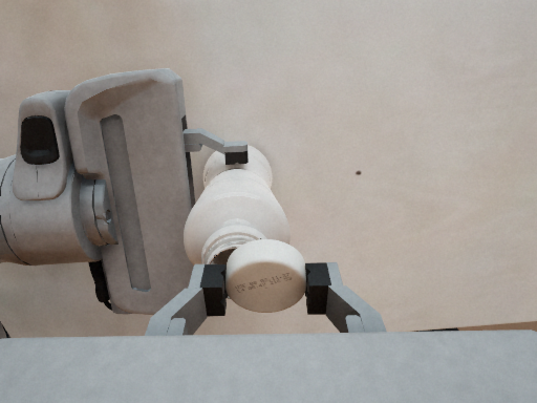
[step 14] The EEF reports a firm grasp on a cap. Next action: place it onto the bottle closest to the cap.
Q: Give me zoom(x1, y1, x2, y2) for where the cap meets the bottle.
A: zoom(190, 180, 390, 380)
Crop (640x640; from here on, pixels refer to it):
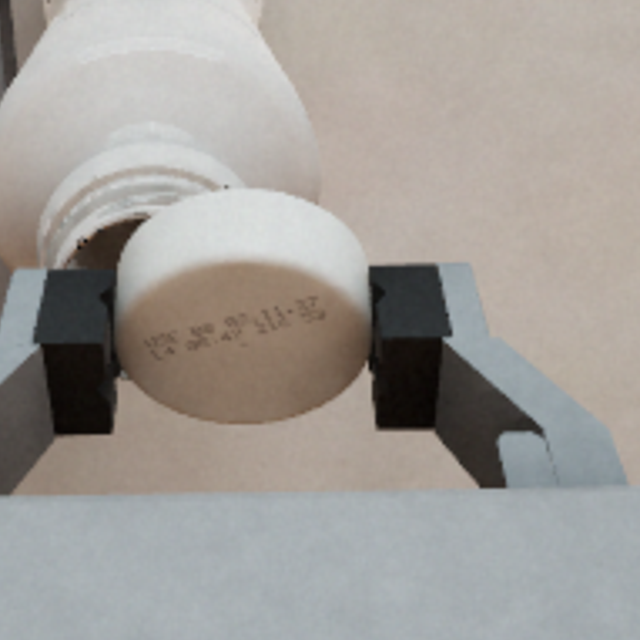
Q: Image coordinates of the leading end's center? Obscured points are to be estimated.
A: (243, 281)
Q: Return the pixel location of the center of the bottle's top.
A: (151, 300)
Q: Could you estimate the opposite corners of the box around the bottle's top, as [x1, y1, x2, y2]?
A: [49, 209, 253, 384]
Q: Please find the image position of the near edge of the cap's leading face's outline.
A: (238, 186)
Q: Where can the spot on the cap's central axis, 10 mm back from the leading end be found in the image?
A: (243, 331)
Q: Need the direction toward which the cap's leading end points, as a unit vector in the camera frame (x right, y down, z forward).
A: [-0.01, -0.59, 0.81]
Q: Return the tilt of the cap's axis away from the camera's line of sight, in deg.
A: 46.5
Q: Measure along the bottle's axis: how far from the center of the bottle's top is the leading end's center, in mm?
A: 9.9 mm
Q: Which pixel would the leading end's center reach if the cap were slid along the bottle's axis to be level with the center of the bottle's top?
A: (238, 248)
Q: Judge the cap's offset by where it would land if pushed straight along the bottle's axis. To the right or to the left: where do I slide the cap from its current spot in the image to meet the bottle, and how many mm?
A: To the left, 14.6 mm
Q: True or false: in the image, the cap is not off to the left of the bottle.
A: True
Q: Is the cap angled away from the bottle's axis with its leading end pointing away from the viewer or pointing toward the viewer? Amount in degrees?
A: 14.7° toward
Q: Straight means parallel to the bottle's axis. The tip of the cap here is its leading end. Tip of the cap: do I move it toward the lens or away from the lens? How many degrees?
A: Away from the lens, 14.7°
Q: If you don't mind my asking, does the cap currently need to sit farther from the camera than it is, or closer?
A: farther
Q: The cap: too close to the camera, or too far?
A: Too close
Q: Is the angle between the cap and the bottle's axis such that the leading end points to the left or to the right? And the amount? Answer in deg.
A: 4.5° right
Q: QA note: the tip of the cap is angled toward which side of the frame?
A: Right
